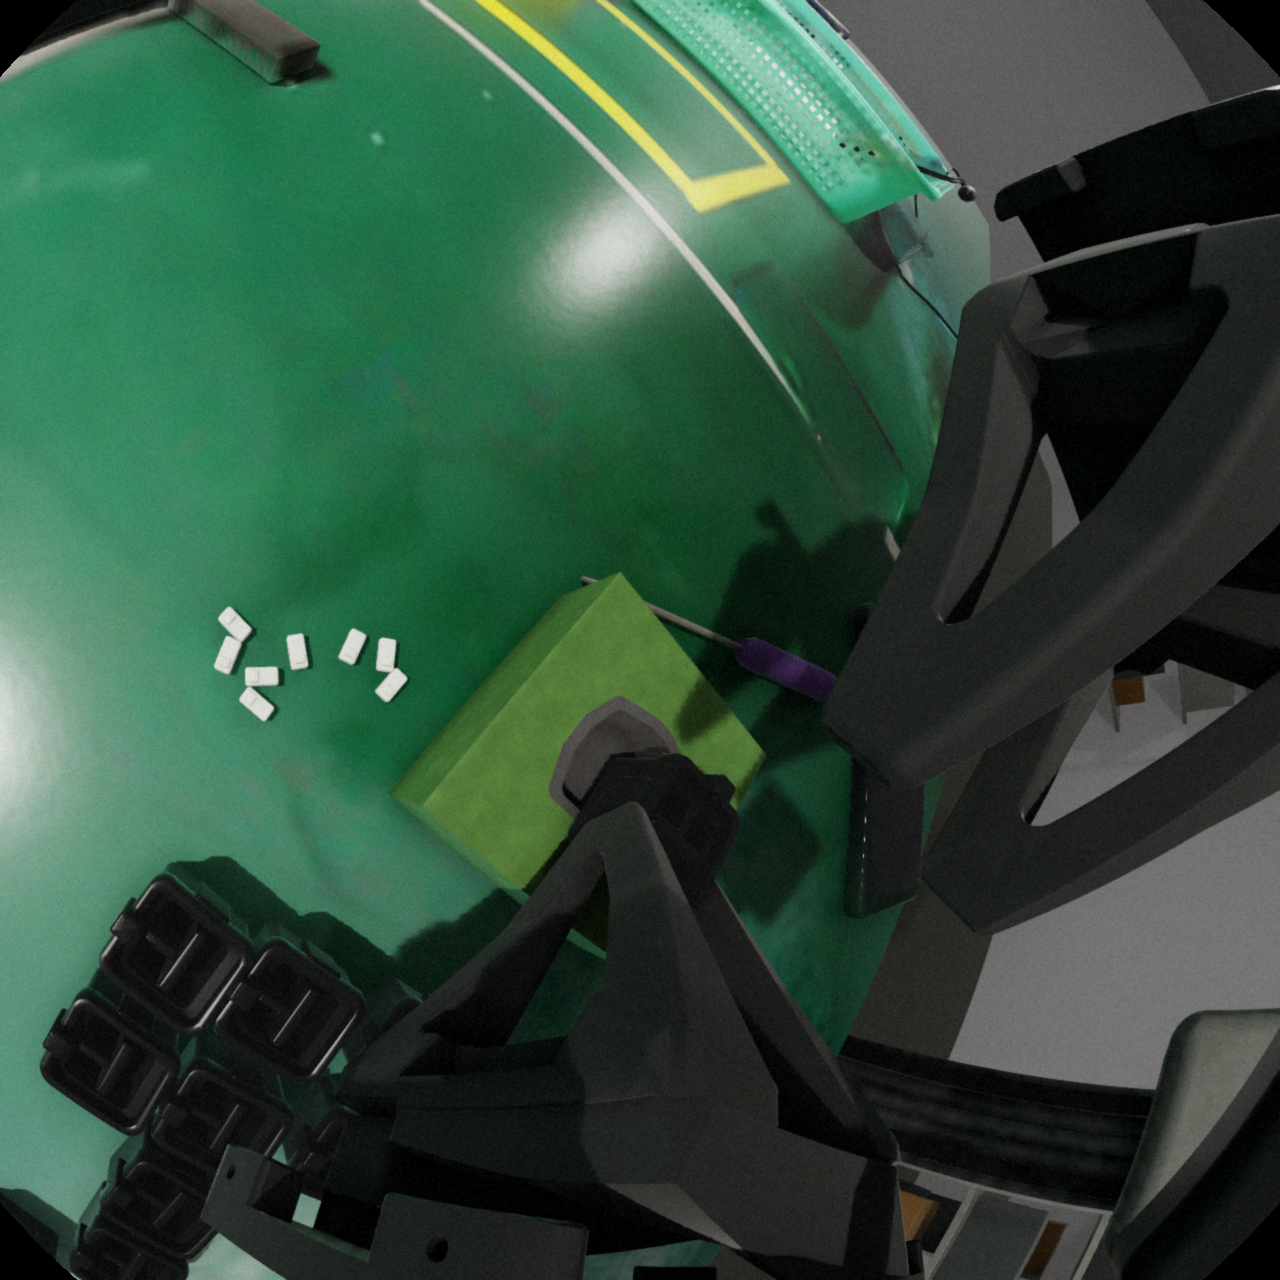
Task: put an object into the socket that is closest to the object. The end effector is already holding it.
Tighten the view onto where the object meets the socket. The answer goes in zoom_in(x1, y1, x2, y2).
zoom_in(430, 680, 770, 1020)
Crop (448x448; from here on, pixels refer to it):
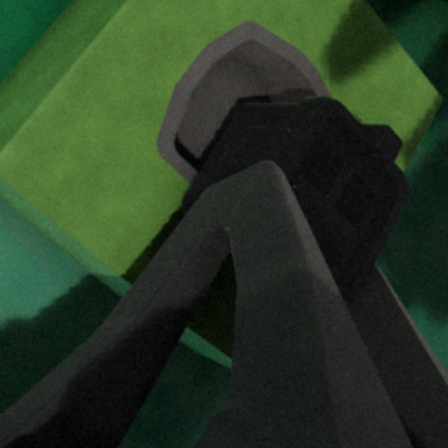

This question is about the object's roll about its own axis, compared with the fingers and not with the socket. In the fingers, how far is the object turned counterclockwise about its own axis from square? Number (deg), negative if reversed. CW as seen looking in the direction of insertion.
2

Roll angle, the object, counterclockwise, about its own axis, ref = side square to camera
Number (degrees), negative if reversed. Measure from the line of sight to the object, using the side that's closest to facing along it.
-28

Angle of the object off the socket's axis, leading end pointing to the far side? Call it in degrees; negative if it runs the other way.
-4

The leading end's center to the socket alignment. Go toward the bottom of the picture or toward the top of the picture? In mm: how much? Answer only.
11 mm up

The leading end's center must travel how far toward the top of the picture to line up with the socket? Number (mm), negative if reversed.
11

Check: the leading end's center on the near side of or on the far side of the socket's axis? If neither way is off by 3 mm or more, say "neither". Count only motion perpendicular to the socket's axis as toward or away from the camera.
neither

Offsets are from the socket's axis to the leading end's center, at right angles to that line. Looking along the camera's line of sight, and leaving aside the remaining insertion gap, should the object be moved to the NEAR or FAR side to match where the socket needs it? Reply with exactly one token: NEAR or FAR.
FAR
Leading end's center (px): x=254, y=191
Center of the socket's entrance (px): x=258, y=135
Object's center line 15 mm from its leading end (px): x=307, y=199
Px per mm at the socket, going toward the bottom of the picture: 5.0
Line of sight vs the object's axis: 40°
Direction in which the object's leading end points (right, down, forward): [-0.66, 0.14, 0.73]
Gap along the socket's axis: 2 mm
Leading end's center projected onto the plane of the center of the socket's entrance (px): x=248, y=190
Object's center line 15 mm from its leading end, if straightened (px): x=303, y=199
